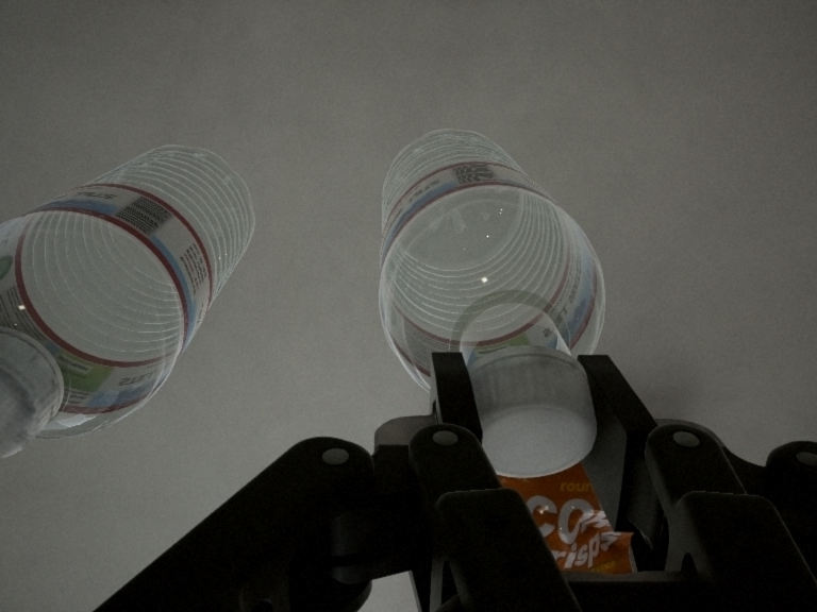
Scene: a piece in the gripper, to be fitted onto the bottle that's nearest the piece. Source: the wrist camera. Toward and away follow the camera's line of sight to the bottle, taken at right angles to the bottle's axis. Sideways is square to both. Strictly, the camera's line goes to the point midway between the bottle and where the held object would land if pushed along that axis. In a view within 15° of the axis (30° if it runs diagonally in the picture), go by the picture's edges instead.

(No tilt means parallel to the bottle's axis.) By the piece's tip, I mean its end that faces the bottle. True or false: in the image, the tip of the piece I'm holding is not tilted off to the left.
True
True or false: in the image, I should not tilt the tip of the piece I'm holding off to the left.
False
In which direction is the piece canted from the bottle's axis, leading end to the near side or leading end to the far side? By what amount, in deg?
Near side, 23°
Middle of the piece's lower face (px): (522, 388)
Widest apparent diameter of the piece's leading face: 130 px
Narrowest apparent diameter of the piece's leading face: 81 px
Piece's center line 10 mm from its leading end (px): (527, 426)
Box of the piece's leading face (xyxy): [458, 345, 587, 427]
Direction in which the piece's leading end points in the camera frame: [-0.01, -0.70, 0.71]
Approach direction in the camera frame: [-0.02, -0.35, 0.94]
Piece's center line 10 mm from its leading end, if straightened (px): (530, 410)
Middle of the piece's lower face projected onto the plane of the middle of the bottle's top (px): (508, 350)
